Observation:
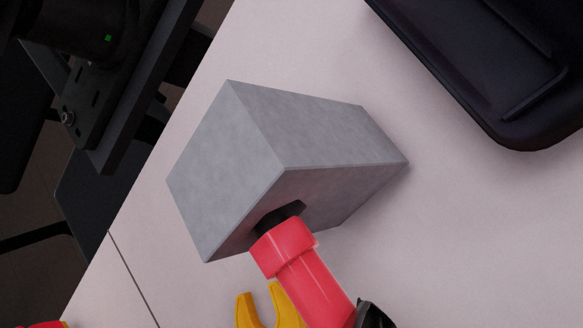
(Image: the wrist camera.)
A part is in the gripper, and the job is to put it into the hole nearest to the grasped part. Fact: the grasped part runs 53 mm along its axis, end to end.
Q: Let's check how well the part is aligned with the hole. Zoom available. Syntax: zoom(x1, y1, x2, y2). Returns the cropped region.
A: zoom(160, 108, 380, 328)
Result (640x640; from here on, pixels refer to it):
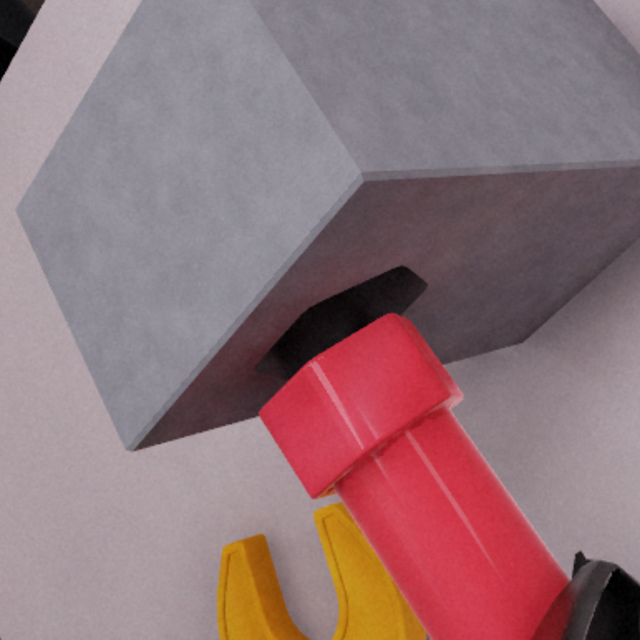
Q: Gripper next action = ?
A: Tilt the part's back end 4° left and 6° toward the camera, pivoting on its leading end. Shift the part 3.0 mm right. Then push it straight in.
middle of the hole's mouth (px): (344, 325)
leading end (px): (335, 364)
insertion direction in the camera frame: [-0.51, -0.76, 0.42]
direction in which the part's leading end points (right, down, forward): [-0.57, -0.76, 0.32]
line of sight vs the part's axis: 79°
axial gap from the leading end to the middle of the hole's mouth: 3.4 mm
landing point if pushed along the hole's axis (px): (321, 339)
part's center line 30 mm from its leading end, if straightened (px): (481, 615)
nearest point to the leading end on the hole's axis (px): (358, 350)
